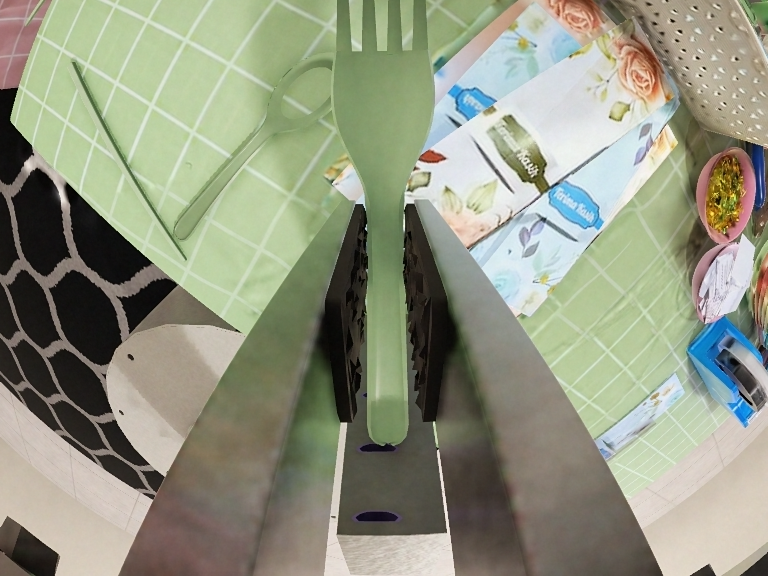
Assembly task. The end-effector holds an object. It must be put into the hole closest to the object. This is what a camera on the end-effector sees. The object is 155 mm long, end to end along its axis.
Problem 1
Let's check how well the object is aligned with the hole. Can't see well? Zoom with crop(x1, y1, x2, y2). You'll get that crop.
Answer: crop(250, 300, 470, 520)
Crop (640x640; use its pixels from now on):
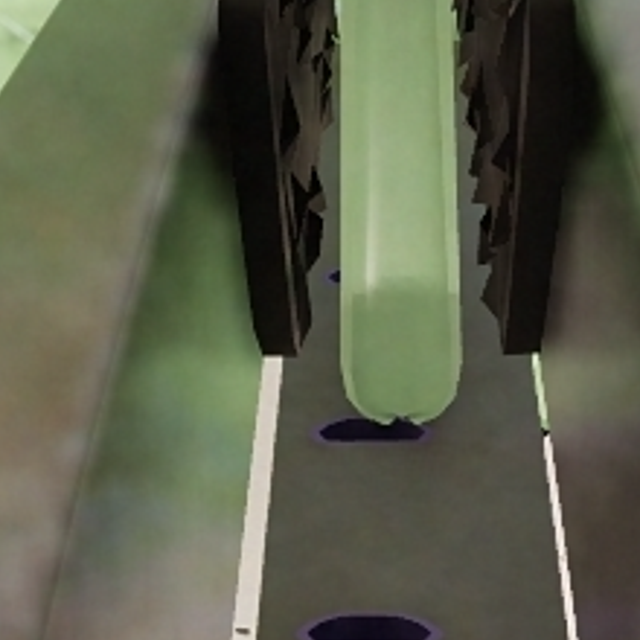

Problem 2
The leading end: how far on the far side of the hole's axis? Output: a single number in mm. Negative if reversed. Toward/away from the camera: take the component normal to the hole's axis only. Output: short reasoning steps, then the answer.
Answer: Leading end at (401, 418), hole at (371, 429)
Gap along the axis ≈ 16.2 mm
Pushed straight in, it lands at (402, 482)
Its miss has a component of 53.6 px to the near side
Scale that way ≈ 5.26 px/mm
Offset = 53.6 / 5.26 = 10.2 mm
Final answer: -10.2

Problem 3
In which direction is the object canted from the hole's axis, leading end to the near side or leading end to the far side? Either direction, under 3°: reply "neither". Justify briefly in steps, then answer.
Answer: If it were straight, the object would be seen about 37° from end-on
It's seen about 36° from end-on
Its back end leans 37 - 36 = 1° to the near side, so its leading end points to the far side
Final answer: neither
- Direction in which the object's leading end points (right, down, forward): [0.01, 0.88, 0.47]
